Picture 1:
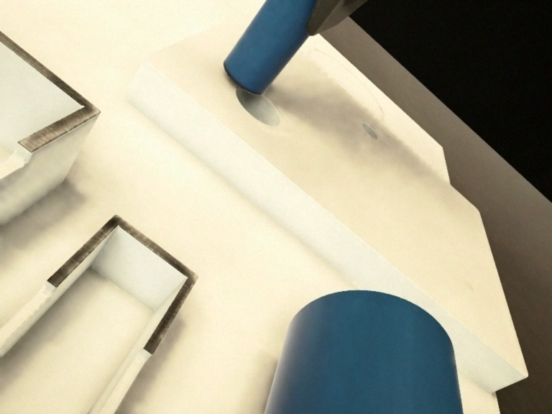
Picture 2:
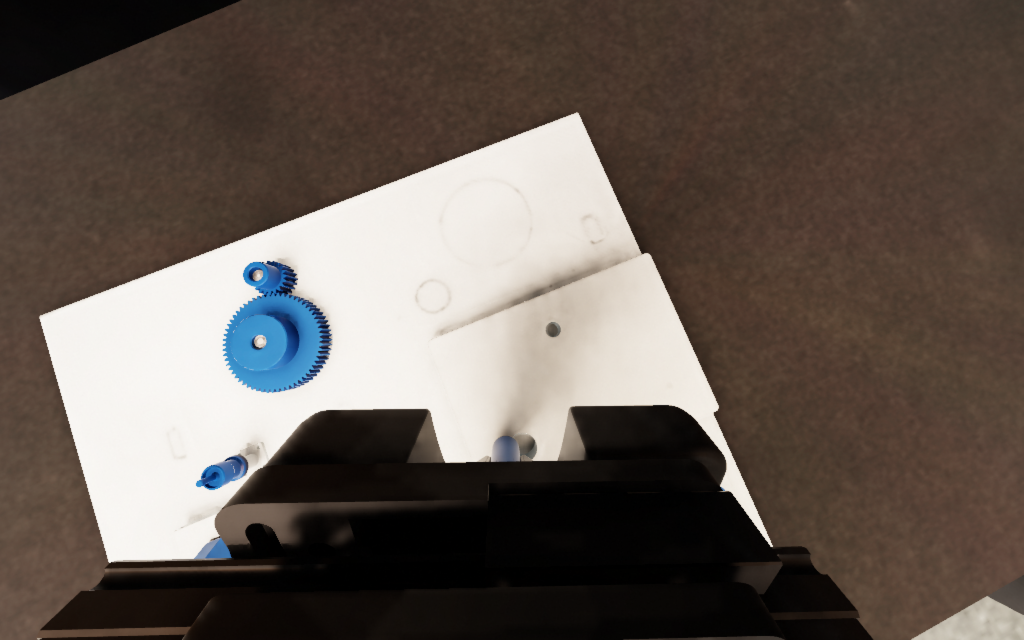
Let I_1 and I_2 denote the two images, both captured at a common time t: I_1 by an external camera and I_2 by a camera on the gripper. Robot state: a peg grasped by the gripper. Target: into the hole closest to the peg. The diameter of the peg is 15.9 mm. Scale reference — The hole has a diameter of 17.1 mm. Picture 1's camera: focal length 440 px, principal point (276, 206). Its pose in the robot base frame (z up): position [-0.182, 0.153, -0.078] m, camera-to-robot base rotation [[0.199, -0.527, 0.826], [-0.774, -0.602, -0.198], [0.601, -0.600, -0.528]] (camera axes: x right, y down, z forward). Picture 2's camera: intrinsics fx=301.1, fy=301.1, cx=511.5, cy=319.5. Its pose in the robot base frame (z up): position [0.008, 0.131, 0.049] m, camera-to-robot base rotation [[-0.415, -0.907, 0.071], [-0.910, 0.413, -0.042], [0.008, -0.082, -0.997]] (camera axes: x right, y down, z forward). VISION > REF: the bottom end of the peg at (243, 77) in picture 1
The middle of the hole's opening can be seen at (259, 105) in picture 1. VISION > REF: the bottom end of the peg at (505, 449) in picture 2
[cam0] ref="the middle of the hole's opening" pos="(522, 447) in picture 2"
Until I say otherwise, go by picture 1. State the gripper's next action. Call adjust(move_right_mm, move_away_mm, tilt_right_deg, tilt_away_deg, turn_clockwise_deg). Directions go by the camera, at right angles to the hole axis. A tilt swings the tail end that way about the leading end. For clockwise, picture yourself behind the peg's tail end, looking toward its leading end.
adjust(9.1, -4.2, 0, 1, 0)
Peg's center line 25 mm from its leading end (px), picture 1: (292, 12)
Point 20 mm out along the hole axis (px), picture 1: (298, 56)
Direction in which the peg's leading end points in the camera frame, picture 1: [-0.60, 0.59, 0.54]
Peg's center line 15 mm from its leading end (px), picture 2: (505, 459)
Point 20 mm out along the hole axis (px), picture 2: (524, 460)
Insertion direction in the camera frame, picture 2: [-0.01, 0.08, 1.00]
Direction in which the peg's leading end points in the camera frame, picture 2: [-0.02, 0.07, 1.00]
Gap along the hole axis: 2.2 mm
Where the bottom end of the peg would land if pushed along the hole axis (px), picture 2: (505, 447)
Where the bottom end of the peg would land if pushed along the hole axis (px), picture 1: (239, 82)
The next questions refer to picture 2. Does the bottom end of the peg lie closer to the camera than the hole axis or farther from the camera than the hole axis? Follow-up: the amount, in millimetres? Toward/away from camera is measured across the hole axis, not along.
Closer, 0.5 mm
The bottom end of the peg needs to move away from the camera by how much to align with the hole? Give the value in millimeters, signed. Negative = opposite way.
+0.5
